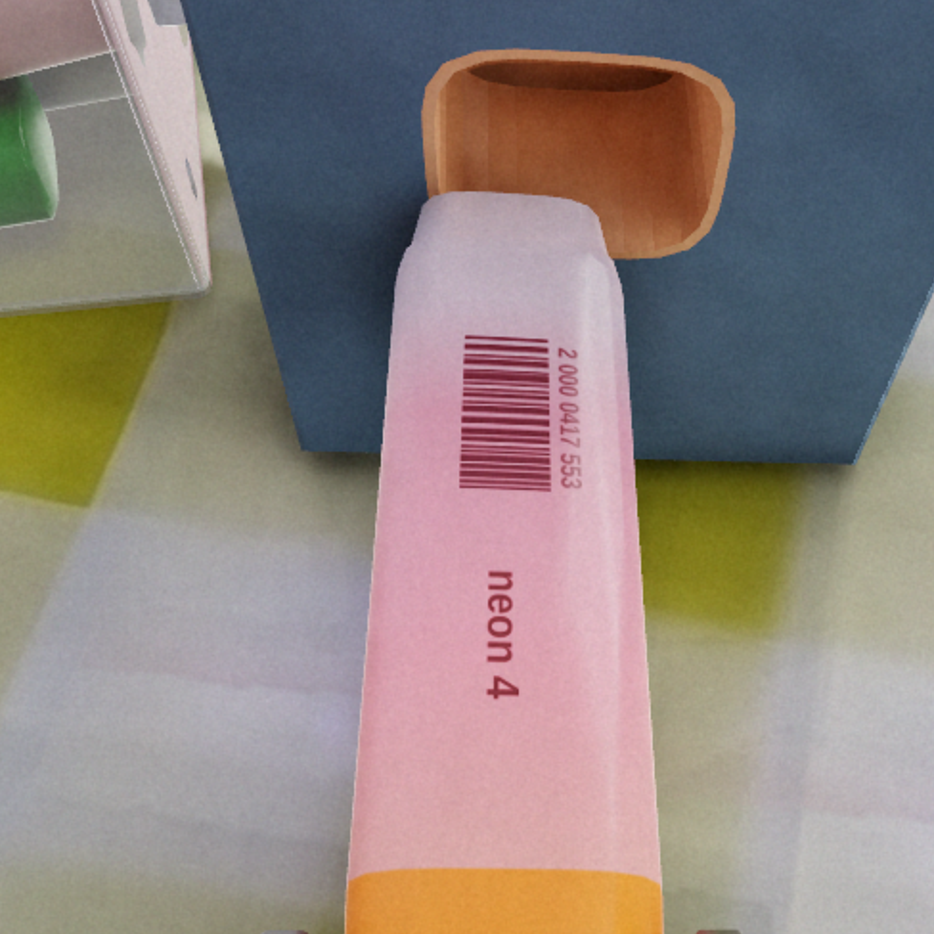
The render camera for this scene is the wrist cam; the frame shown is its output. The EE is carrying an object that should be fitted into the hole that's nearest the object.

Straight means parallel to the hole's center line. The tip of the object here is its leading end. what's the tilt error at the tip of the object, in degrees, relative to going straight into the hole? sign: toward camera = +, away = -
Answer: -5°
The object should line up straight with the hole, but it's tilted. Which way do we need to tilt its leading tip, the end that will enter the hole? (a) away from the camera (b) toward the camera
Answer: b
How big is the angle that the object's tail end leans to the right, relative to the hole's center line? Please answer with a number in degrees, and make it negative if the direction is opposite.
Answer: -1
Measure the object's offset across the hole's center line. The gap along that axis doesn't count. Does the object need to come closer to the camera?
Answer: Yes.
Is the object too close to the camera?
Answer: No.
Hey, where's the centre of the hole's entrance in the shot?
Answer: (577, 164)
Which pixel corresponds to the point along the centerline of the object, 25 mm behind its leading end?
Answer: (509, 391)
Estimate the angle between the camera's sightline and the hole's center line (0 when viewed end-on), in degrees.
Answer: 34°
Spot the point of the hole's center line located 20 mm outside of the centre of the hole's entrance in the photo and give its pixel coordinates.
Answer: (584, 302)
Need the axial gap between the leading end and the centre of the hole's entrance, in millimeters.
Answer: 1 mm
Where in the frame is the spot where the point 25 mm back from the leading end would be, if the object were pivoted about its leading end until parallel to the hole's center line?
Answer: (514, 409)
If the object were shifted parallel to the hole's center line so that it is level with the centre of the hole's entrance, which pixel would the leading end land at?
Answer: (510, 230)
